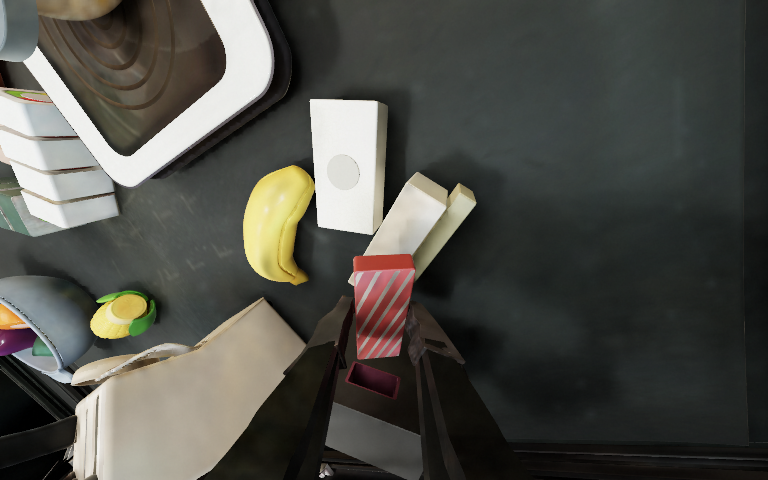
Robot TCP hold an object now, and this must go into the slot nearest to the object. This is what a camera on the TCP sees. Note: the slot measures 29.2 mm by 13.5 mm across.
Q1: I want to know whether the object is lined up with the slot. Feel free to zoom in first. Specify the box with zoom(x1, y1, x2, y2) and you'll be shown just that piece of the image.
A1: zoom(250, 170, 490, 410)
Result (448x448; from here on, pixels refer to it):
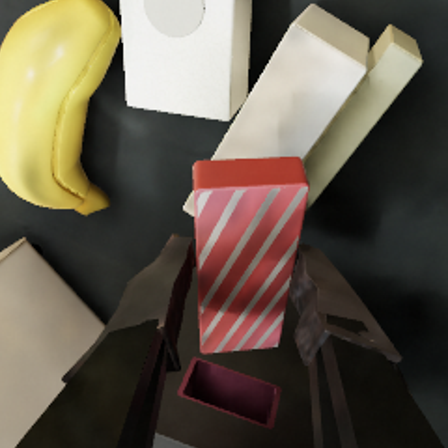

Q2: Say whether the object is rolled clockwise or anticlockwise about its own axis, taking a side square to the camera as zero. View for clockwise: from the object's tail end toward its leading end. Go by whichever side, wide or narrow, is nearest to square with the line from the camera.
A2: anticlockwise

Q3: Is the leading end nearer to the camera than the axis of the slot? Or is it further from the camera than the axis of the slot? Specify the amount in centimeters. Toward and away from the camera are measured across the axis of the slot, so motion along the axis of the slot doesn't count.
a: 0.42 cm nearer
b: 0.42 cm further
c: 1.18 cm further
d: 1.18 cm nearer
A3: b

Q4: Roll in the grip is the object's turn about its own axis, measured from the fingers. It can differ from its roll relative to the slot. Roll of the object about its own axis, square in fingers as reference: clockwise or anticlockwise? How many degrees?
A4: 7.6 degrees anticlockwise

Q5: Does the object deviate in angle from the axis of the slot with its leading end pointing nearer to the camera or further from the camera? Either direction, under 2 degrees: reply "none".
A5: further

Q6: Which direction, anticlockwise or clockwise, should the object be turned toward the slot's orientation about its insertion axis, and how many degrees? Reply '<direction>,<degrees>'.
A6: clockwise,22.7

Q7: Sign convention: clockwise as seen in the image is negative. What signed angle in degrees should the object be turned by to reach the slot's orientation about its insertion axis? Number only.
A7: -22.7

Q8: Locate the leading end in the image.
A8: (238, 336)

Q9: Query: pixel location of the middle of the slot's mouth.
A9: (230, 390)

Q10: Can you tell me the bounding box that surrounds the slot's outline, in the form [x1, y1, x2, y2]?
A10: [182, 359, 276, 425]

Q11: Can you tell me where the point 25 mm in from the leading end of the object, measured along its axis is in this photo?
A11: (241, 295)

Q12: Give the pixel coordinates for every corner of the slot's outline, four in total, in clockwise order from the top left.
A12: (196, 359), (276, 387), (268, 425), (182, 394)

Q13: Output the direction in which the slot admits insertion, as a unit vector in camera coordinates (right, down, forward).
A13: [-0.16, 0.89, 0.43]

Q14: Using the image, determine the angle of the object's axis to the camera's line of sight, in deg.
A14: 25.9

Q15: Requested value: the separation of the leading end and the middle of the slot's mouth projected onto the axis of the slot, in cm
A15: 2.09

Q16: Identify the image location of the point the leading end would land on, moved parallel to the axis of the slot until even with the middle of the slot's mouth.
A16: (229, 378)
